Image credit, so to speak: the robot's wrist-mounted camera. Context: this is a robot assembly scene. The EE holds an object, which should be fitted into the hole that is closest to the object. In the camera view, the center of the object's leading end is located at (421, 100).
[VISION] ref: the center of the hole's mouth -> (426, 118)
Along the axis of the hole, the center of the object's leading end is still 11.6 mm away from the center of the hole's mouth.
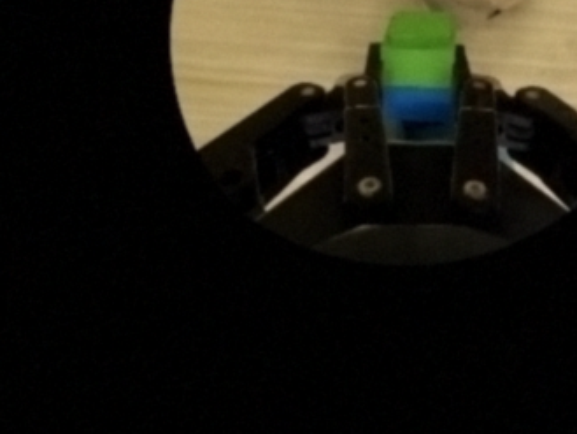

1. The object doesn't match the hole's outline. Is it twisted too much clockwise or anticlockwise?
clockwise

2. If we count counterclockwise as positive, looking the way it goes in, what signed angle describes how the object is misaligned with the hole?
-7°

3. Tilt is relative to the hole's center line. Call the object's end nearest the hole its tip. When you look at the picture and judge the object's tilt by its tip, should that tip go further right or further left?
The tip should go further right.

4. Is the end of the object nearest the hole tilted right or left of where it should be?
left

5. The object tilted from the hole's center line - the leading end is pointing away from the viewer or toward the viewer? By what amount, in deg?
Away, 5°

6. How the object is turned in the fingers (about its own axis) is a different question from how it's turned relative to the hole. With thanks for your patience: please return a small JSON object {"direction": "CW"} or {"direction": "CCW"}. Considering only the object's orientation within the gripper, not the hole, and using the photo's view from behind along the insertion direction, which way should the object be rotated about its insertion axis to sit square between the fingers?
{"direction": "CCW"}

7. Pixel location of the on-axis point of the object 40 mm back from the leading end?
(420, 29)

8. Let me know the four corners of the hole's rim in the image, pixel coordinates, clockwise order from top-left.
(397, 107), (454, 95), (461, 132), (395, 145)

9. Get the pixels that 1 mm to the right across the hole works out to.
1.9

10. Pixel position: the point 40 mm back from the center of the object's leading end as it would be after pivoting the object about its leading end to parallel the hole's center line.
(402, 28)

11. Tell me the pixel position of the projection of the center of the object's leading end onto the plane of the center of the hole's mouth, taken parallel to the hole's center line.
(426, 119)

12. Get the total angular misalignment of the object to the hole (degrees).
13°
